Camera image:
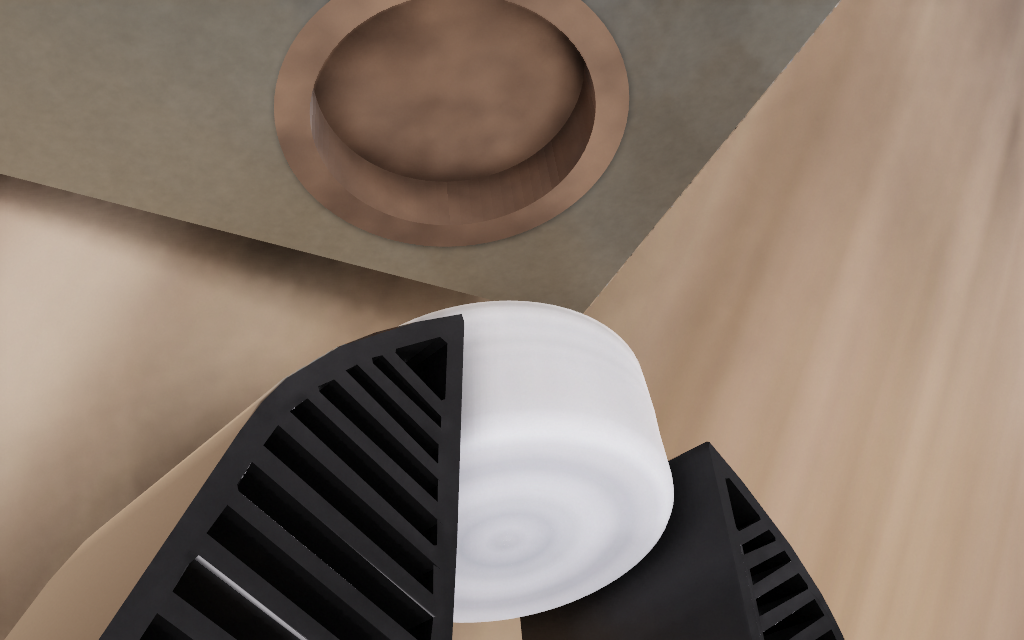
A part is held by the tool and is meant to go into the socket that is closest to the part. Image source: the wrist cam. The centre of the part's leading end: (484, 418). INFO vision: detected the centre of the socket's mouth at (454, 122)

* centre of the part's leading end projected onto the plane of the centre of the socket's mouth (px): (458, 175)
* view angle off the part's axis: 51 deg
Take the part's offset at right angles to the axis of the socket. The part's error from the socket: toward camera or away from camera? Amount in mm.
Away from camera, 7.9 mm.
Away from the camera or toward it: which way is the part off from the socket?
away
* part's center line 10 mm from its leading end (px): (500, 506)
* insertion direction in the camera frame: [-0.11, -0.76, 0.64]
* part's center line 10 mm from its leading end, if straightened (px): (494, 512)
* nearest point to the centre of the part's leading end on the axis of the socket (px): (481, 369)
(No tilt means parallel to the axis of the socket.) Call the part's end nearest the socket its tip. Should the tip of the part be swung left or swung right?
It should be swung right.
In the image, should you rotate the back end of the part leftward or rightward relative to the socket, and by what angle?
Leftward, 3°
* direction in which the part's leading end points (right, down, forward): [-0.16, -0.70, 0.70]
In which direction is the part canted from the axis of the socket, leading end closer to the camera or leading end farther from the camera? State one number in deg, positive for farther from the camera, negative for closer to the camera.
5
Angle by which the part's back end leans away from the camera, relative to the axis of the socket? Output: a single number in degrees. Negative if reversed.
-5
